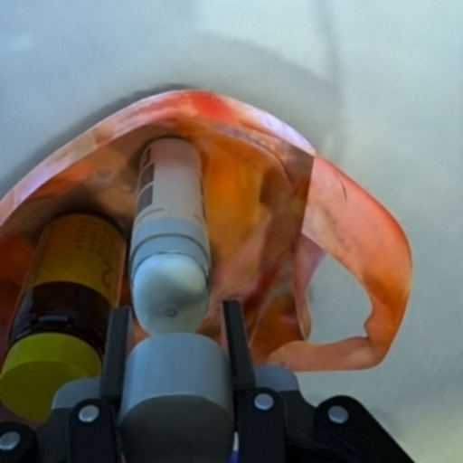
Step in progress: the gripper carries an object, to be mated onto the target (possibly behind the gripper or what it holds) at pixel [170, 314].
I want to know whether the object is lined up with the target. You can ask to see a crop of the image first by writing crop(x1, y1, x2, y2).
crop(20, 213, 270, 463)
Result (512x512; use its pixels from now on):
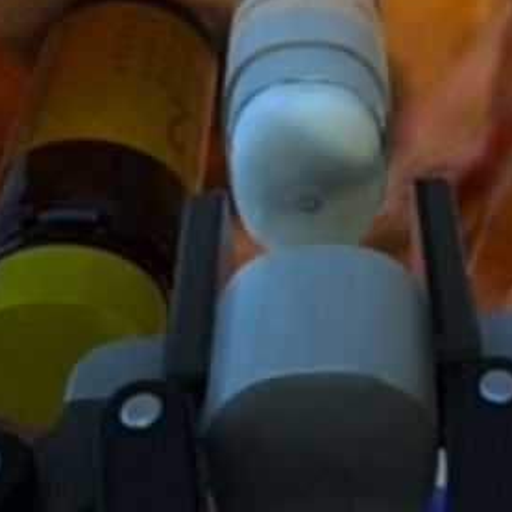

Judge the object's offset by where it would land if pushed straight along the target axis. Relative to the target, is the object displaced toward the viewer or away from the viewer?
Toward the viewer
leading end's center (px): (324, 347)
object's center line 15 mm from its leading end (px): (323, 436)

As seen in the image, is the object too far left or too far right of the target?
Too far right

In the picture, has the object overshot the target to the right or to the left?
It has overshot to the right.
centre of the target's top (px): (307, 206)
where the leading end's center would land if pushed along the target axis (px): (324, 199)
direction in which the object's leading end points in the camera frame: [-0.07, -0.58, 0.81]

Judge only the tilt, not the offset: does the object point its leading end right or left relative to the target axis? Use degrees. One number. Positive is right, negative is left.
1

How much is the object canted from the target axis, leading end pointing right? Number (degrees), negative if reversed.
1
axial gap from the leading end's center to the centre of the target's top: 31.9 mm
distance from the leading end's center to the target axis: 3.4 mm
